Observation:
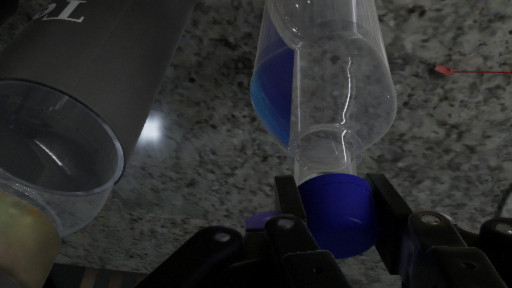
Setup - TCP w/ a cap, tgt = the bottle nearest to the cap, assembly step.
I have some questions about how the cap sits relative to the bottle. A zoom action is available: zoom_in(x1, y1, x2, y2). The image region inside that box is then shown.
zoom_in(240, 110, 400, 270)
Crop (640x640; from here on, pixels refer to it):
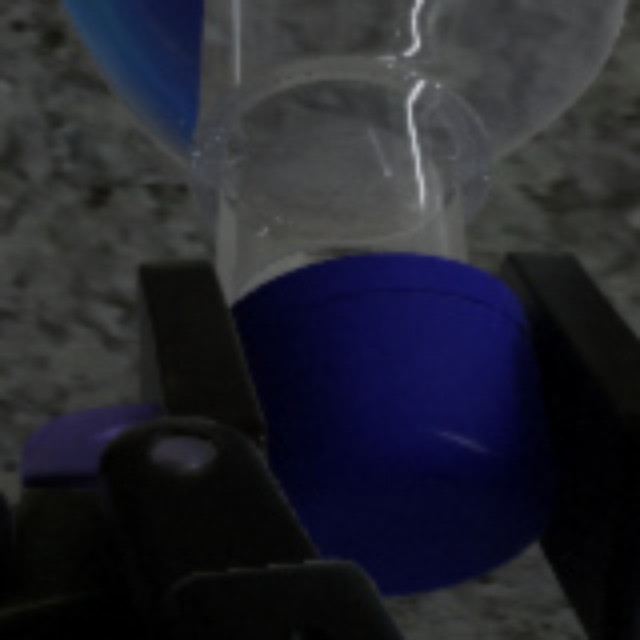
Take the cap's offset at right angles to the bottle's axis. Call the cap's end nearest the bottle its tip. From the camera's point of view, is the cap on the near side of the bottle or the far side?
The near side.
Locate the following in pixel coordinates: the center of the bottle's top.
(342, 322)
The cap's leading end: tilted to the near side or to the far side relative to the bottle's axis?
near side
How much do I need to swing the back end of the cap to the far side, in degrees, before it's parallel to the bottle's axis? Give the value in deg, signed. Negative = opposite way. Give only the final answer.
-7
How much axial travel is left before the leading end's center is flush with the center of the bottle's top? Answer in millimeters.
7.2 mm
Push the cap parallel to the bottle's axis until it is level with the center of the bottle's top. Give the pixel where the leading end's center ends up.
(361, 285)
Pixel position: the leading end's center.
(364, 344)
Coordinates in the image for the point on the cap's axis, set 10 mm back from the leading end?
(379, 438)
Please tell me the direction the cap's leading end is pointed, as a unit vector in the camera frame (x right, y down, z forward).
[-0.03, -0.77, 0.64]
